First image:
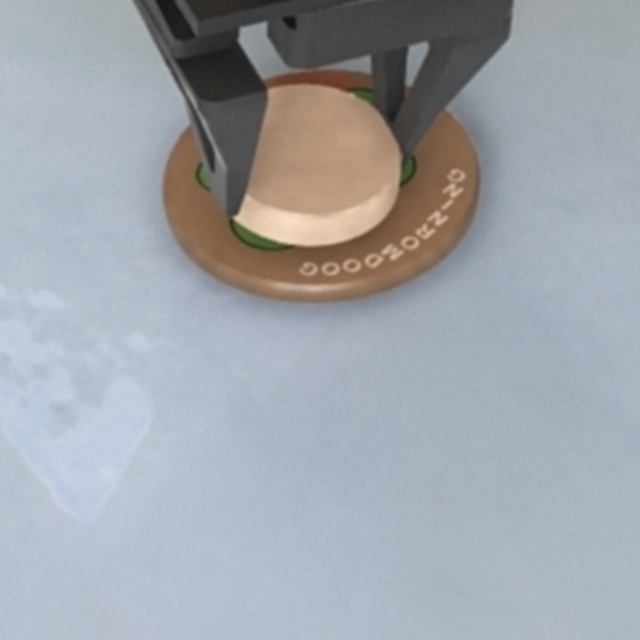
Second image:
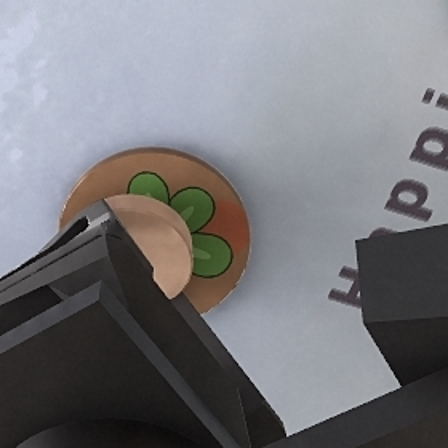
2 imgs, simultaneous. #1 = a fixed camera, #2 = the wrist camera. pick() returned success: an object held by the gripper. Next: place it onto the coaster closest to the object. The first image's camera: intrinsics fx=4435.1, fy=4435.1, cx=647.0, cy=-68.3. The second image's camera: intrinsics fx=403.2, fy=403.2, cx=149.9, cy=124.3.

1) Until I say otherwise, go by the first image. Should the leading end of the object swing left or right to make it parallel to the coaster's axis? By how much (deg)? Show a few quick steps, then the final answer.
Leading end at [305, 180]
10 mm back along its center line: [307, 157]
If it were straight, that would be at [303, 156]
The difference has a component of 3.7 px right
At about 3.31 px/mm, that's 3.7 / 3.31 = 1.1 mm
Its tail end leans asin(1.1 / 10) = 6° that way, so its leading end points left
=> Right, 6°
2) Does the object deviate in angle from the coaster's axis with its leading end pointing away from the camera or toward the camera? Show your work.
If it were straight, the object would be seen about 46° from end-on
It's seen about 44° from end-on
Its tail end leans 46 - 44 = 2° toward the camera, so its leading end points away from the camera
=> Away
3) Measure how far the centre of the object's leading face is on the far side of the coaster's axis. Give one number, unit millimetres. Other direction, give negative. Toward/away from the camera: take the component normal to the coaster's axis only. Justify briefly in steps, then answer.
The first image: leading end at [305, 180], coaster at [321, 174]
The second image: leading end at [133, 244], coaster at [153, 243]
Let g be the gap along the axis, d the offset away from the first image's camera, and s the offset to the right in the first image
s ≈ -5.0 mm
In the first image it looks -1.7 mm out along the axis: 0.73 g + 0.69 d = -1.7
In the second image it looks -9.6 mm across the axis (right is positive): 0.96 d + 0.28 s = -9.6
Solving: g = 5.7 mm, d = -8.5 mm
=> -8.5
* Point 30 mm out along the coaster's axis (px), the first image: [316, 102]
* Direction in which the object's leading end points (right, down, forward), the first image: [-0.12, 0.73, 0.67]
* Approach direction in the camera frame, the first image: [0.00, 0.76, 0.65]
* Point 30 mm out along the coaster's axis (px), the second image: [150, 280]
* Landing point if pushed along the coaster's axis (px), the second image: [134, 237]
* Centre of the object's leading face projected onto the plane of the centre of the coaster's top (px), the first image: [306, 194]
